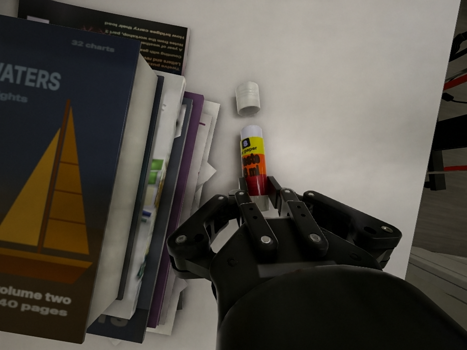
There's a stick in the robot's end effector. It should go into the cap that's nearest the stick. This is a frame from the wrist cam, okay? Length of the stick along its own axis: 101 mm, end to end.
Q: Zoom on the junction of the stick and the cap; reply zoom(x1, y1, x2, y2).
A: zoom(210, 80, 340, 210)
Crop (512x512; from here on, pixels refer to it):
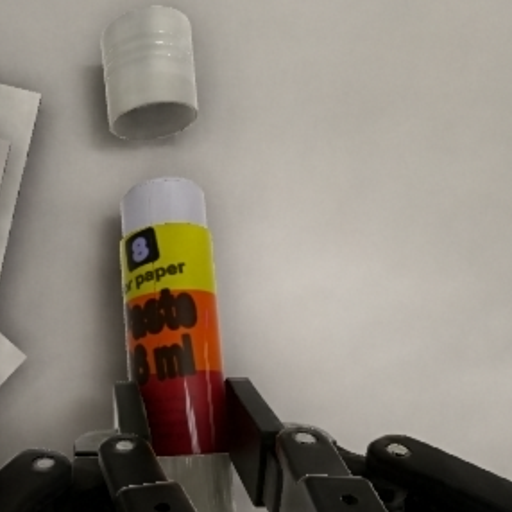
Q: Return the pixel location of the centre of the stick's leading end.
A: (161, 193)
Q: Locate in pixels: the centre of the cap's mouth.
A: (153, 122)
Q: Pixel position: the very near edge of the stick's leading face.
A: (159, 176)
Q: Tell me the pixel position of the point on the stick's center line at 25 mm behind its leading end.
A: (167, 268)
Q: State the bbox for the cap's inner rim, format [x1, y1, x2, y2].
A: [112, 102, 195, 139]
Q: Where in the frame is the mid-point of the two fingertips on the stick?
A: (178, 408)
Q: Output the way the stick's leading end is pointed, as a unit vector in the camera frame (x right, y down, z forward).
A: [-0.06, -0.99, 0.13]
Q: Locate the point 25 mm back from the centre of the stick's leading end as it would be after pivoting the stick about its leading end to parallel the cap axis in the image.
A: (168, 270)
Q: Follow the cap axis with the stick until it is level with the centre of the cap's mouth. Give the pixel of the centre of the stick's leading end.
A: (154, 119)
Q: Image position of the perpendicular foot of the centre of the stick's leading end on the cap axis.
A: (160, 195)
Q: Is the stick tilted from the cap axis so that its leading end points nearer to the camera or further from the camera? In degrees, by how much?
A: further, 8.5°
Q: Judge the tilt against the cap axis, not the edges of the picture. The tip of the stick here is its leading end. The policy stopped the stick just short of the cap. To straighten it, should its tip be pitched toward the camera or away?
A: Its tip should be pitched toward the camera.
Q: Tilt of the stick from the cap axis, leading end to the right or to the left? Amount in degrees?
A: right, 0.8°
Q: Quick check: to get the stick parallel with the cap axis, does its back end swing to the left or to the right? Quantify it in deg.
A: right, 0.8°
